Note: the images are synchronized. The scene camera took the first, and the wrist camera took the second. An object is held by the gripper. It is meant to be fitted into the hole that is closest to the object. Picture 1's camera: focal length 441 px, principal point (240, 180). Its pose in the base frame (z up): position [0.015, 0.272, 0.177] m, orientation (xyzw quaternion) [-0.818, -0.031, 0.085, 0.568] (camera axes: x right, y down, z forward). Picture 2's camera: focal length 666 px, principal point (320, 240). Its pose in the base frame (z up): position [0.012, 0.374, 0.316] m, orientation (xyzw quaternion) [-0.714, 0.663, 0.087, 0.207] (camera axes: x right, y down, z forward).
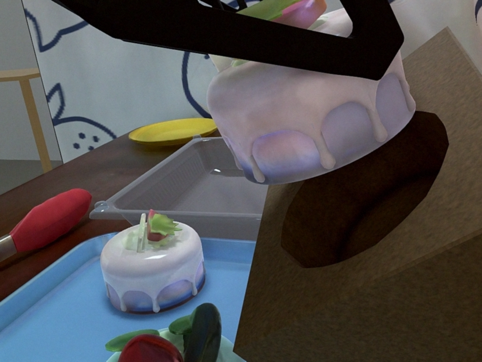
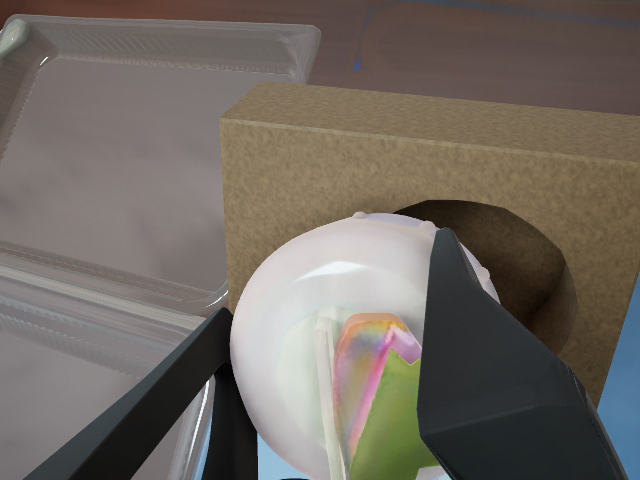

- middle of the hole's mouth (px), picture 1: (354, 184)
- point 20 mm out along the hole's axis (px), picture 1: (315, 146)
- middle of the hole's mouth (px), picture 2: (452, 305)

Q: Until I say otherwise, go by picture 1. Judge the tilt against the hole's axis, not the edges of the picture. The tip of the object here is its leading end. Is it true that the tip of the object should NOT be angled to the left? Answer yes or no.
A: yes

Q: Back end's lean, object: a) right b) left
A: a
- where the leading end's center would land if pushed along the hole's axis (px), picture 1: (347, 160)
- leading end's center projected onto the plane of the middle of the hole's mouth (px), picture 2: (390, 302)

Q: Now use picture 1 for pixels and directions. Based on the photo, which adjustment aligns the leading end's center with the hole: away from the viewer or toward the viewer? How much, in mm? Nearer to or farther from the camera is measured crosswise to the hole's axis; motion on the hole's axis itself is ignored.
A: 17.7 mm toward
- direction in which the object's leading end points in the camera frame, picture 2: [0.32, -0.16, 0.93]
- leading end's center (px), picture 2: (384, 329)
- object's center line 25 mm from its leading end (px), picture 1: (297, 73)
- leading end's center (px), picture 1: (323, 135)
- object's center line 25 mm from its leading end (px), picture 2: (360, 357)
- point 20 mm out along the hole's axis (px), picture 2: (448, 346)
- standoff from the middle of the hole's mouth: 14.0 mm

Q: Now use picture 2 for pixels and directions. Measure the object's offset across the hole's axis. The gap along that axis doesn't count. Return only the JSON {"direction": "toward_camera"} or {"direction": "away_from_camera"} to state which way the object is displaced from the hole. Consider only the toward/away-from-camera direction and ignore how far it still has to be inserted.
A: {"direction": "away_from_camera"}
